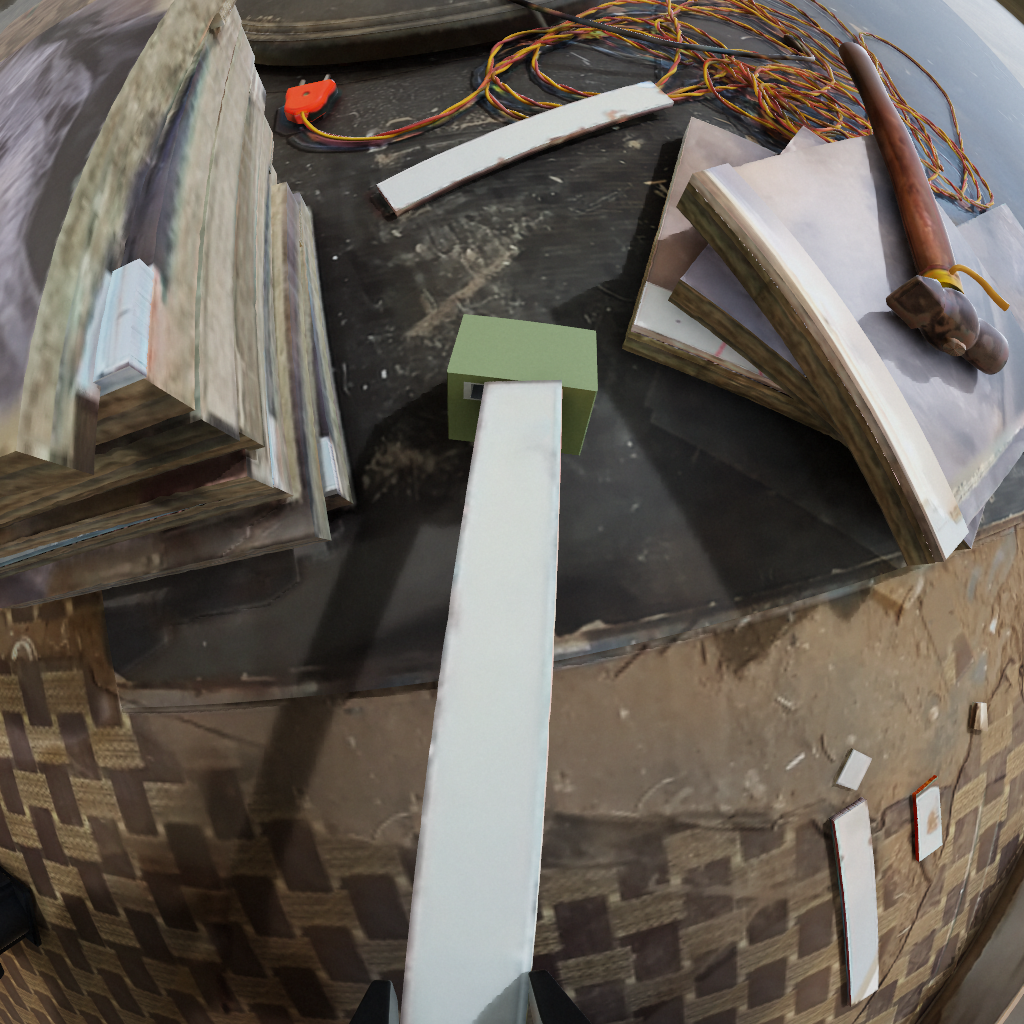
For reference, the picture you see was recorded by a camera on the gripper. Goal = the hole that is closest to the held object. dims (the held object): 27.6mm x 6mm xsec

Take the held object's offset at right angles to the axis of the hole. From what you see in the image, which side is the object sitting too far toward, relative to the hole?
The right
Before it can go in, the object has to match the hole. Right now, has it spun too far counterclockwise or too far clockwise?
counterclockwise
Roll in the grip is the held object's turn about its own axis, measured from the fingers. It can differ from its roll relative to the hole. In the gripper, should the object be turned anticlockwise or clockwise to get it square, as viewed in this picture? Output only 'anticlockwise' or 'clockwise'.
clockwise
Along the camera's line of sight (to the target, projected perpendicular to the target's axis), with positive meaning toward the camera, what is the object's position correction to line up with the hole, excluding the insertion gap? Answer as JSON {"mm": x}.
{"mm": -6.0}
